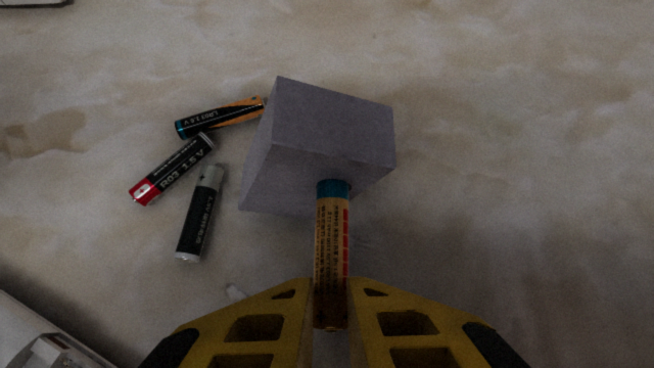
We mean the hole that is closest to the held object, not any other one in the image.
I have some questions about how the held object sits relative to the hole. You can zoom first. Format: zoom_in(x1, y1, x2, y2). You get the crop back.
zoom_in(240, 150, 430, 340)
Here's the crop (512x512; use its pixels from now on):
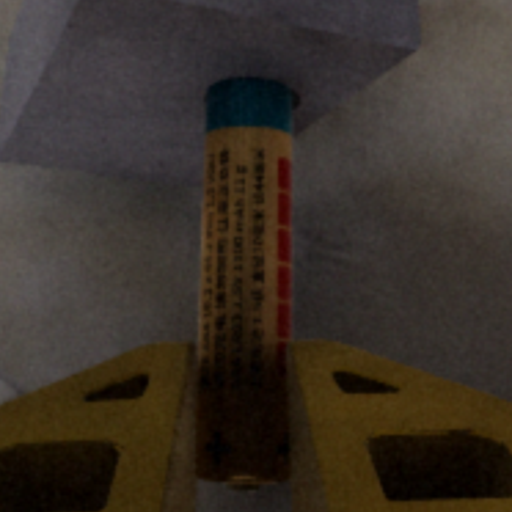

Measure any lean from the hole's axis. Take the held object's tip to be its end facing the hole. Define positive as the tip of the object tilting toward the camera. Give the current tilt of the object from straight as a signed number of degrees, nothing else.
5

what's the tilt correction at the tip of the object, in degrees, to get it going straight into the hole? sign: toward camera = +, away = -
-5°

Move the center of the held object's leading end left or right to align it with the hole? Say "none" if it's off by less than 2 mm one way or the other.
none

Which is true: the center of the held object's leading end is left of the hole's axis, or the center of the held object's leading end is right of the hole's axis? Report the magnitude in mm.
left, 0.4 mm

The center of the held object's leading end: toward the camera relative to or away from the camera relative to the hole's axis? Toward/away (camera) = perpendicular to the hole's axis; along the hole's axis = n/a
toward

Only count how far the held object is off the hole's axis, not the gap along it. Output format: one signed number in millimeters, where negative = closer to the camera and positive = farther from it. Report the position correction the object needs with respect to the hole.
6.8

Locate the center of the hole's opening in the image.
(252,100)

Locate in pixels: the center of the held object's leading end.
(249,86)

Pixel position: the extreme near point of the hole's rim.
(252,81)

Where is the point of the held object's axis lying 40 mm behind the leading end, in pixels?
(243,453)

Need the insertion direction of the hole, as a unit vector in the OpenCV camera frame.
[0.02, -0.92, 0.38]

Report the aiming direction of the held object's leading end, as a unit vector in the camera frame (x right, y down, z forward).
[0.02, -0.95, 0.30]

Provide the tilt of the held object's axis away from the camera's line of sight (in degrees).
72°

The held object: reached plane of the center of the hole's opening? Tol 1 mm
yes

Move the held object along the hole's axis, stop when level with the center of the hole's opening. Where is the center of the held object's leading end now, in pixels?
(249,79)

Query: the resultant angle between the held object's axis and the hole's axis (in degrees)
5°
